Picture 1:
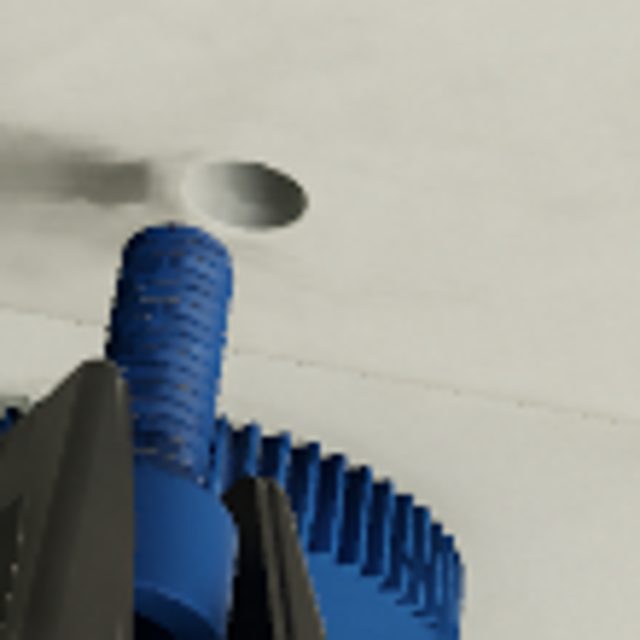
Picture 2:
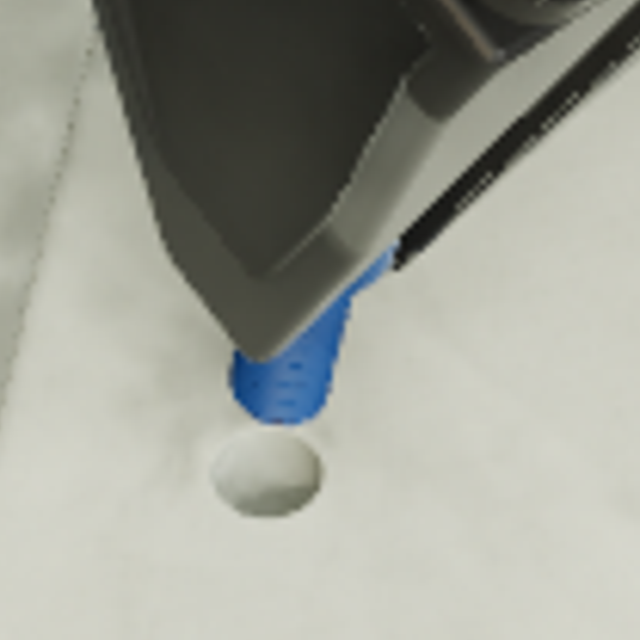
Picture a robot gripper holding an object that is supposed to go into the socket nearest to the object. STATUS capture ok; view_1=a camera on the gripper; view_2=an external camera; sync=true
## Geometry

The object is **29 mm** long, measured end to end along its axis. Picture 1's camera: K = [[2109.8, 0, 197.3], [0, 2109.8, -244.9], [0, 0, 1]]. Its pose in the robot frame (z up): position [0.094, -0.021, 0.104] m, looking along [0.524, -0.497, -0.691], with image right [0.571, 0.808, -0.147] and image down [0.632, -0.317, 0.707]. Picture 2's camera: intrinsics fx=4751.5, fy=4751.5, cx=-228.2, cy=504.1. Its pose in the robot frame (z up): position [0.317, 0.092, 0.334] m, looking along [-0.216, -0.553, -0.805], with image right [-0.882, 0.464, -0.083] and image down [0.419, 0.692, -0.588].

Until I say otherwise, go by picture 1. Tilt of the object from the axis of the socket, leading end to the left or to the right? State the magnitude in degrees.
1° left
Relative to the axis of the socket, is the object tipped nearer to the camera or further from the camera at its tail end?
Nearer
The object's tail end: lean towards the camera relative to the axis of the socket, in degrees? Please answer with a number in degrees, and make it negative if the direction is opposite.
8
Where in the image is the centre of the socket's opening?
[244, 197]
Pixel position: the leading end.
[178, 261]
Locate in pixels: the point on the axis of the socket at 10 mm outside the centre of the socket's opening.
[225, 320]
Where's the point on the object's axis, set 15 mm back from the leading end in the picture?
[149, 445]
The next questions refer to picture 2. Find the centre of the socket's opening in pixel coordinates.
[267, 472]
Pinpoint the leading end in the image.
[277, 388]
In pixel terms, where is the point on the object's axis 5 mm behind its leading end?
[286, 352]
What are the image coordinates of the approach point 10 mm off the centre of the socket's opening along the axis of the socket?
[267, 397]
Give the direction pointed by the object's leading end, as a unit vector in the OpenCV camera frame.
[-0.05, 0.55, 0.83]
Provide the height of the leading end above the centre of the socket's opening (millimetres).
6
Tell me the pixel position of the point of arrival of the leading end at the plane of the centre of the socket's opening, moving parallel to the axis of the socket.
[277, 434]
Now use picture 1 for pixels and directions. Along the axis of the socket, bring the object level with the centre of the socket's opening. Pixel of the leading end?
[191, 186]
